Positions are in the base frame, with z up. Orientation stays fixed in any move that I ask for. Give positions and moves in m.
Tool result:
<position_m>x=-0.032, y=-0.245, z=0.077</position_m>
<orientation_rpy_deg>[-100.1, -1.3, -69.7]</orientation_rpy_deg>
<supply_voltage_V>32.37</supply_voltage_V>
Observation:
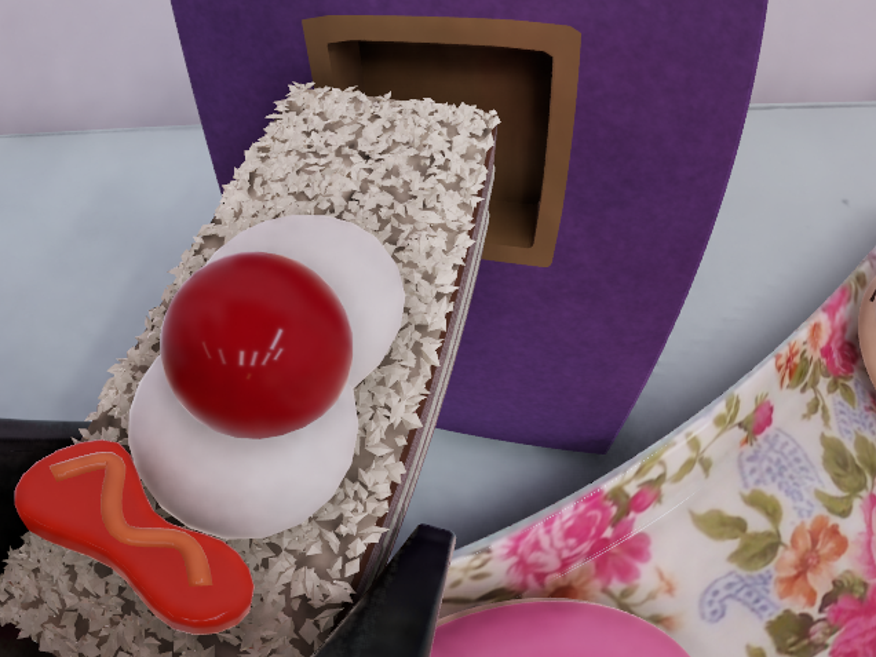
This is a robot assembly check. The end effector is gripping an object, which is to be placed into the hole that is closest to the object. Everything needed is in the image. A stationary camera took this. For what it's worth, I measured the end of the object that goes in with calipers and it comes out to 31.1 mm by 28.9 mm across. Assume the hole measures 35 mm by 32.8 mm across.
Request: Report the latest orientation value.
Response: [-100.1, -1.3, -69.7]

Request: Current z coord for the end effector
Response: 0.077 m
